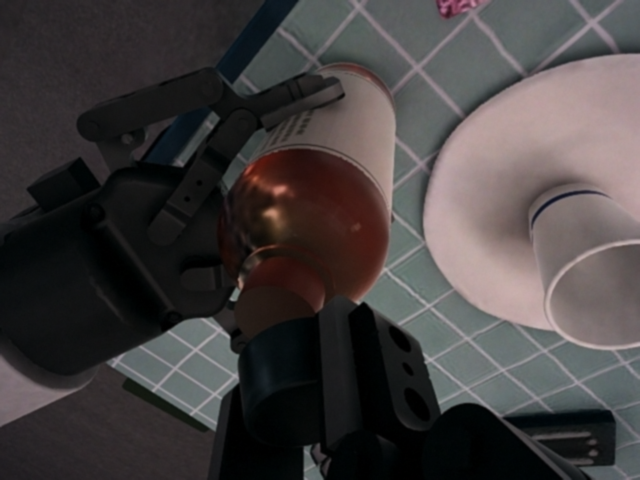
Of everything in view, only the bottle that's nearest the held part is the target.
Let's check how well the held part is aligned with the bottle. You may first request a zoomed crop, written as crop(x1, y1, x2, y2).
crop(160, 180, 450, 470)
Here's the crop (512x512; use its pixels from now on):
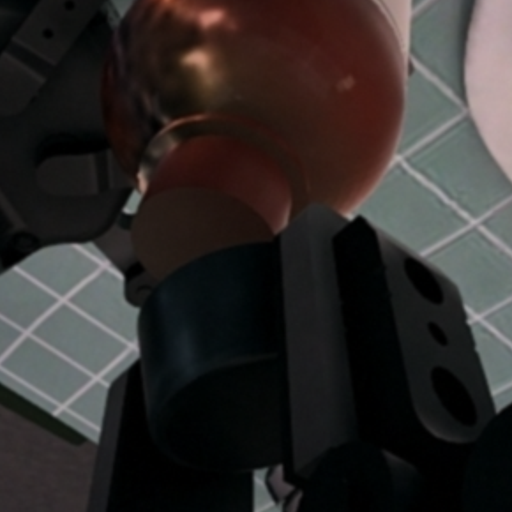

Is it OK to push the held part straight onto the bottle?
No. Swing the held part's tail end 22° left and 3° toward the camera, pivoting on its leading end. Move the held part 0.009 m left and 0.007 m away from the camera. Then push it straight on.

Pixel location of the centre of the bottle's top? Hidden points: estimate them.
[203, 246]

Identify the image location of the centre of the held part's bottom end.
[245, 311]

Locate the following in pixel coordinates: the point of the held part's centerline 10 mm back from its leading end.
[258, 373]

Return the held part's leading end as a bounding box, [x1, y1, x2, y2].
[136, 240, 348, 373]

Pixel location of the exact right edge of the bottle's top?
[277, 268]

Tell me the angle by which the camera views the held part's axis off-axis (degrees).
56°

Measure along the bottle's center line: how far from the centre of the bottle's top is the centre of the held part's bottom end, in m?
0.017 m

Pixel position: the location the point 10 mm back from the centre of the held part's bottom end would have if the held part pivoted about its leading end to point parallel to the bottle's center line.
[230, 368]

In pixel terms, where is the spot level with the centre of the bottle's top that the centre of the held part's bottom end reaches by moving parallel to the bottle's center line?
[265, 231]

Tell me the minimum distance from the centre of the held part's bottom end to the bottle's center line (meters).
0.011 m
